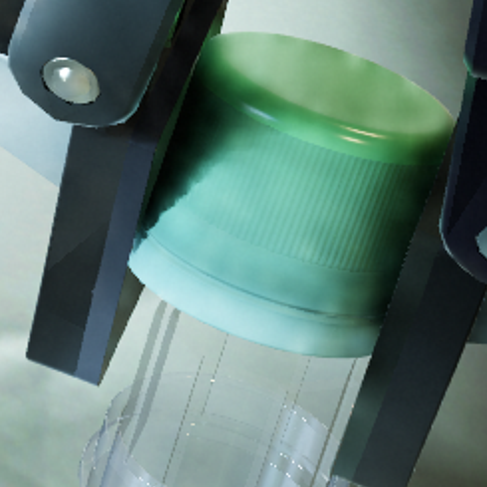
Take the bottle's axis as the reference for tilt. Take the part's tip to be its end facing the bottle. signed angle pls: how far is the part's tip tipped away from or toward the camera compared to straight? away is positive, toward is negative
-10°

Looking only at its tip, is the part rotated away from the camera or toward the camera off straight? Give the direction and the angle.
Toward the camera, 10°

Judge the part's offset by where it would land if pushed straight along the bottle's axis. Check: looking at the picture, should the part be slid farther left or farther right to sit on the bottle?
Farther right

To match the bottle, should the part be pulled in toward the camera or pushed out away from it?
Pulled in
